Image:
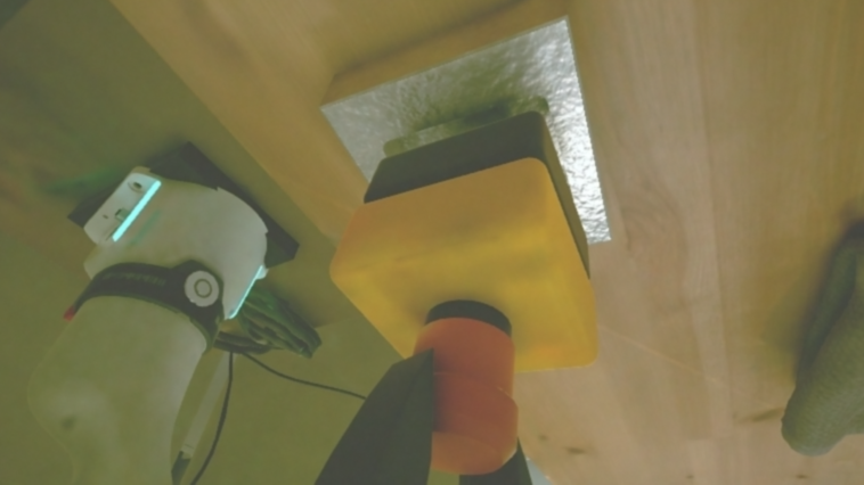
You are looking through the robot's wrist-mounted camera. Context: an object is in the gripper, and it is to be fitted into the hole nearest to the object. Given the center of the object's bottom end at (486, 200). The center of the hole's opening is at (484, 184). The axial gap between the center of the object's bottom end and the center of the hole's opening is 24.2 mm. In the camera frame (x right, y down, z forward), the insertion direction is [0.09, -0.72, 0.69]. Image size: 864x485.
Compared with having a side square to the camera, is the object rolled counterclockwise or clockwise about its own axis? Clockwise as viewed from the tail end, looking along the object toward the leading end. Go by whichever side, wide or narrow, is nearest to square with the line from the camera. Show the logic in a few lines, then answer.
Across its leading end, its midline runs from (416, 217) to (566, 180)
Square to the camera, that would run from (408, 188) to (567, 212)
So it's rolled about 29° counterclockwise
Final answer: Counterclockwise
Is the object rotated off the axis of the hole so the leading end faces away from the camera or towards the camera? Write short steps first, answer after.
If it were straight, the object would be seen about 41° from end-on
It's seen about 40° from end-on
Its tail end leans 41 - 40 = 1° towards the camera, so its leading end points away from the camera
Final answer: Away
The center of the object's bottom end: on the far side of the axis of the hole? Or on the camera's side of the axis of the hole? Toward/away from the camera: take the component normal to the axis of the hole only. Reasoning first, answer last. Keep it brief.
Leading end at (486, 200), hole at (484, 184)
Gap along the axis ≈ 24.2 mm
Pushed straight in, it lands at (486, 166)
Its miss has a component of 18.4 px towards the camera
Scale that way ≈ 1.63 px/mm
Offset = 18.4 / 1.63 = 11.3 mm
Final answer: Camera's side
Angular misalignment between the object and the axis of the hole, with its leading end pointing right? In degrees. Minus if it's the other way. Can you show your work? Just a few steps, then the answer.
Leading end at (486, 200)
50 mm back along its center line: (471, 287)
If it were straight, that would be at (485, 291)
The difference has a component of 13.6 px left
At about 2.78 px/mm, that's 13.6 / 2.78 = 4.9 mm
Its tail end leans asin(4.9 / 50) = 6° that way, so its leading end points right
Final answer: 6
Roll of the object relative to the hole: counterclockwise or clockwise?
Counterclockwise
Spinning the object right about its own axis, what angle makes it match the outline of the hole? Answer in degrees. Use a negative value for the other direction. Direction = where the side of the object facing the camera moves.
4
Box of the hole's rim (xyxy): [379, 90, 579, 251]
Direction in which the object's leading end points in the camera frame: [0.19, -0.69, 0.69]
